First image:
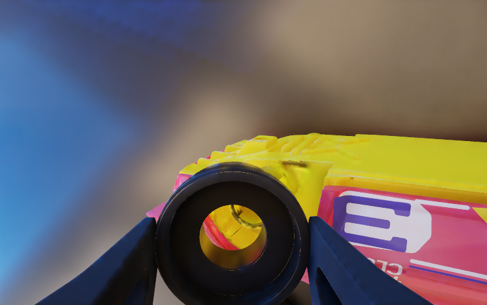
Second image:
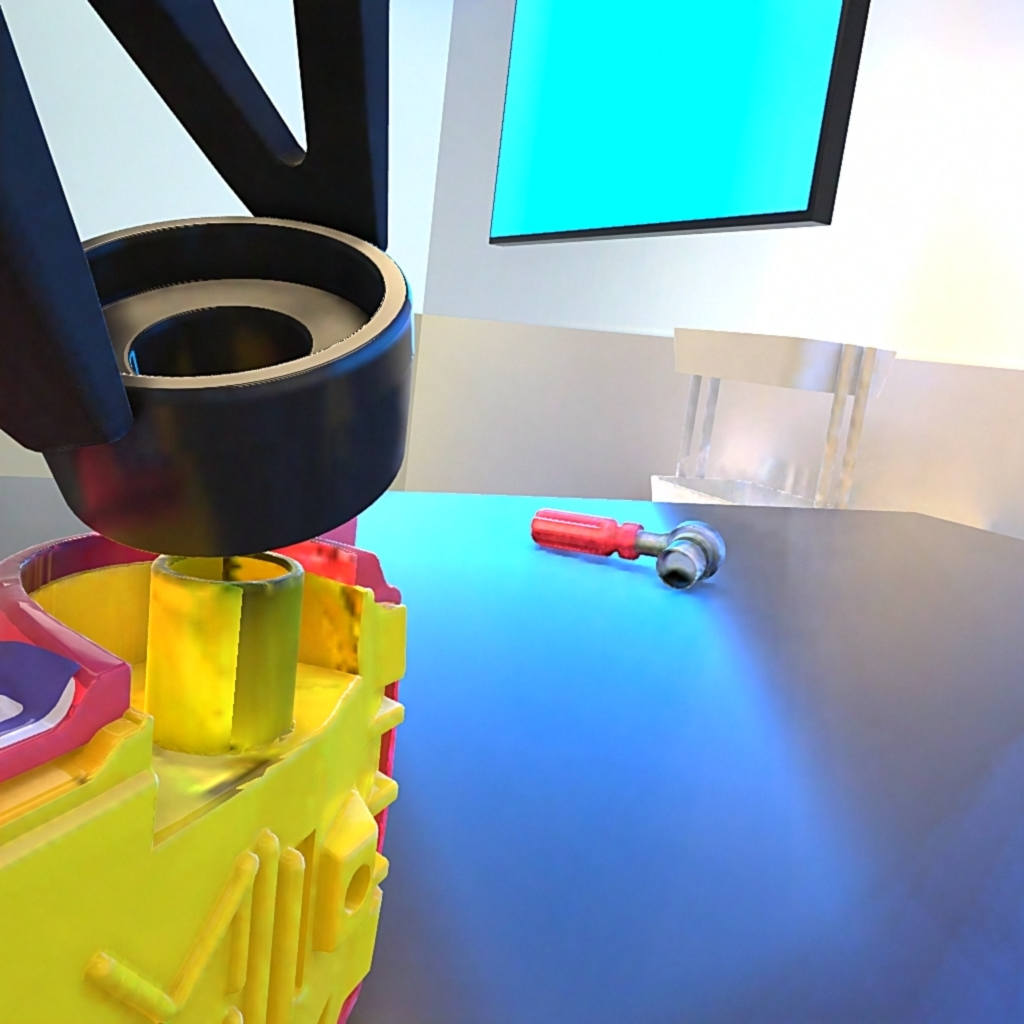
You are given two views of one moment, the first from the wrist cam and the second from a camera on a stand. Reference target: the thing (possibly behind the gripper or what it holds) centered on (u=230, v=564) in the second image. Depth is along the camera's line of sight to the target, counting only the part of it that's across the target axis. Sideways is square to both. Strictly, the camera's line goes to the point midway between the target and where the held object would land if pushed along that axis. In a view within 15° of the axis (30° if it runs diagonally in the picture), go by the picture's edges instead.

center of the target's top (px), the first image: [249, 206]
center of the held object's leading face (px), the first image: [232, 221]
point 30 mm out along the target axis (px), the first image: [212, 240]
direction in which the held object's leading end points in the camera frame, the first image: [-0.03, -0.13, 0.99]
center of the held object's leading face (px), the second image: [238, 449]
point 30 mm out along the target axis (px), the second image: [244, 343]
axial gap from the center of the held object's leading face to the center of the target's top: 16.0 mm
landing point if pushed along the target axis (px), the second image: [231, 565]
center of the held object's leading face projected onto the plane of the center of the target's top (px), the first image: [251, 205]

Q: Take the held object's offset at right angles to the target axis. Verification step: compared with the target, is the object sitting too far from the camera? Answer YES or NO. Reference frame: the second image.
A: NO

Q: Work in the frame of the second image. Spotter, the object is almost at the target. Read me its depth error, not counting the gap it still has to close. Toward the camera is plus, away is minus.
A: +0.8 mm

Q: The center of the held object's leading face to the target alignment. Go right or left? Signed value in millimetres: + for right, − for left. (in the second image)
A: -0.2

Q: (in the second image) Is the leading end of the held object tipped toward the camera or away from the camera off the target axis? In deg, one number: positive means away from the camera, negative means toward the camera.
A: 26

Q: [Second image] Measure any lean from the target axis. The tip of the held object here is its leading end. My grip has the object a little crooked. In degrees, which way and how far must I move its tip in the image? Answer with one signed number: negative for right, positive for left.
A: 11°

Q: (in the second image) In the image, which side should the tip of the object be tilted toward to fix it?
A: Left
